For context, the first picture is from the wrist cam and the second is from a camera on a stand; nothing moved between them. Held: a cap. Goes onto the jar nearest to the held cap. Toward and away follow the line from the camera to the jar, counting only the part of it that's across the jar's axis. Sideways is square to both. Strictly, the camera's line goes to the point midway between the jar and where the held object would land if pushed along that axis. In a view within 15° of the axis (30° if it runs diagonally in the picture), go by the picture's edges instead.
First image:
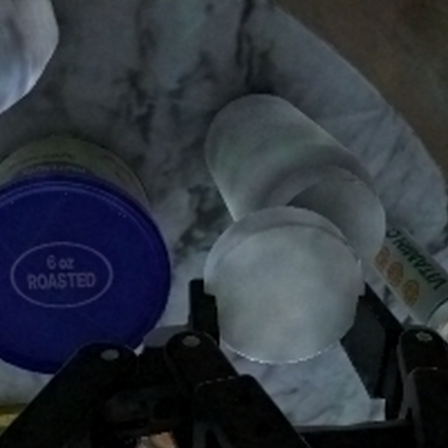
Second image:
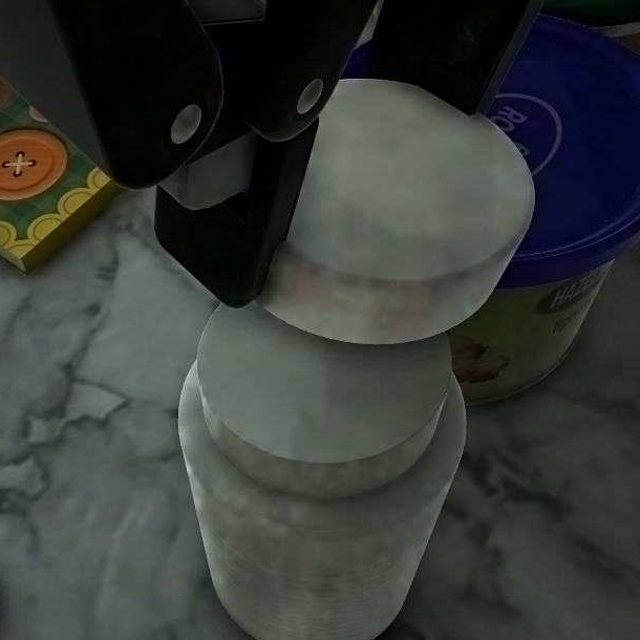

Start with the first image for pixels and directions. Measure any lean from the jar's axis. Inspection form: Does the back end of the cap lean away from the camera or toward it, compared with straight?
The back end leans 9° toward the camera.

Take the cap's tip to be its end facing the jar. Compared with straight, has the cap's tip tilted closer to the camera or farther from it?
Farther from the camera.
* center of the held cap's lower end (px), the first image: (279, 277)
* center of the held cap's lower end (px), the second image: (356, 233)
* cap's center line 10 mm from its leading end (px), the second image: (372, 188)
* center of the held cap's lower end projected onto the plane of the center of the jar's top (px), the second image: (353, 263)
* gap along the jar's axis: 7.5 mm
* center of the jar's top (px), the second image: (319, 354)

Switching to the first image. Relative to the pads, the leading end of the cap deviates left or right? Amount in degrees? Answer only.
right, 1°
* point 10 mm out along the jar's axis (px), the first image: (341, 253)
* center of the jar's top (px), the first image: (330, 237)
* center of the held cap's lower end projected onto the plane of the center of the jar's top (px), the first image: (273, 265)
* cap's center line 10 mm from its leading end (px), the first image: (285, 292)
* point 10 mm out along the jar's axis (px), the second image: (322, 317)

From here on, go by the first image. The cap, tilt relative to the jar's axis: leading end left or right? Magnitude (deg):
right, 3°

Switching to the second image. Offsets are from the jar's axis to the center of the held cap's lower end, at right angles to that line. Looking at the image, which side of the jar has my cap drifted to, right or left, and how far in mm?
Right, 4.3 mm

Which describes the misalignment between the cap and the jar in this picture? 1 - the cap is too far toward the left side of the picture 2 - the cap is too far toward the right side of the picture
2
